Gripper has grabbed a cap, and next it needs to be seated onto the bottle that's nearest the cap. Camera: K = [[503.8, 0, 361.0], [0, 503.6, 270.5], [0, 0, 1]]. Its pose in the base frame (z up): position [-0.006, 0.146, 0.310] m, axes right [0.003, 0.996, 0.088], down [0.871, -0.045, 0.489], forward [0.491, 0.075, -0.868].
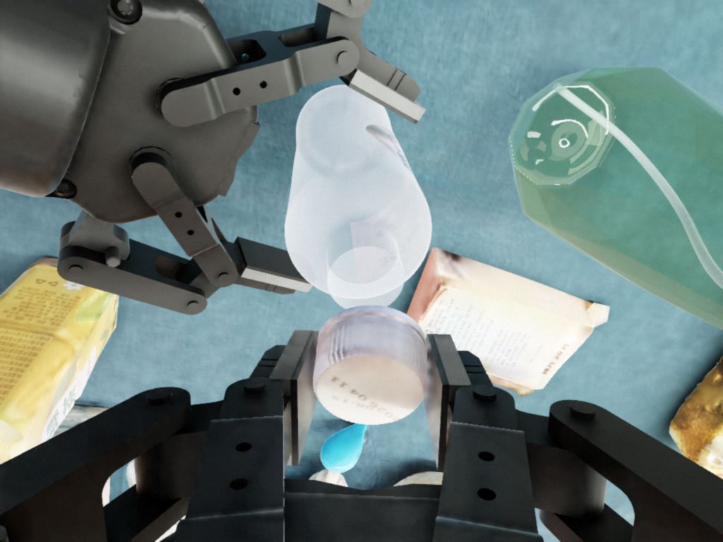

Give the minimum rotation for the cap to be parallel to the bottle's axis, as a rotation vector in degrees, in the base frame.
[-7, -8, 0]
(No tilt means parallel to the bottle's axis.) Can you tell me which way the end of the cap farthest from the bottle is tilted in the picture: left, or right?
Left
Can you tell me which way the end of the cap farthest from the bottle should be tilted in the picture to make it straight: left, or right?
Right
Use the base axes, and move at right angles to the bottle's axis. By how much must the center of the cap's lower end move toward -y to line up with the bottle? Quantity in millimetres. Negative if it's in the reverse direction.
0
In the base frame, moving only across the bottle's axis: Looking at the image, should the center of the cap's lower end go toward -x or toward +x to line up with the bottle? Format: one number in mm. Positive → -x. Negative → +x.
+12
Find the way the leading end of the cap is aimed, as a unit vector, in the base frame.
[-0.15, 0.12, -0.98]
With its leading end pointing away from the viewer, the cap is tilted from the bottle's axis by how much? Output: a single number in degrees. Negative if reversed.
-7
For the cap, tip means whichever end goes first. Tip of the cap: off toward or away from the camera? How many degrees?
Toward, 7°
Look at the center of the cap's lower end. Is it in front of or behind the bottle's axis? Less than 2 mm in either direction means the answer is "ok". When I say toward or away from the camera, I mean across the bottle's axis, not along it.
Behind
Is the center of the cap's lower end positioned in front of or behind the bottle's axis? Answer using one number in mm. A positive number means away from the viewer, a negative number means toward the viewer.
+12
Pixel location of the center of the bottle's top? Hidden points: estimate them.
(366, 280)
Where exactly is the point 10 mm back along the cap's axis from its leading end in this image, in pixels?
(370, 370)
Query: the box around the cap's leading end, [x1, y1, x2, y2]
[317, 305, 426, 380]
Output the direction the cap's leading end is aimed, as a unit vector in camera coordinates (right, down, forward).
[0.04, -0.61, 0.79]
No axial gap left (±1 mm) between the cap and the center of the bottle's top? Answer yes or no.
No
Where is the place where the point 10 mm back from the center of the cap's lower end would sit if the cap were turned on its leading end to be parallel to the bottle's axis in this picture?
(375, 367)
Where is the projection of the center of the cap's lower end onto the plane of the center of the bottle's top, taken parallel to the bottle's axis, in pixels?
(365, 311)
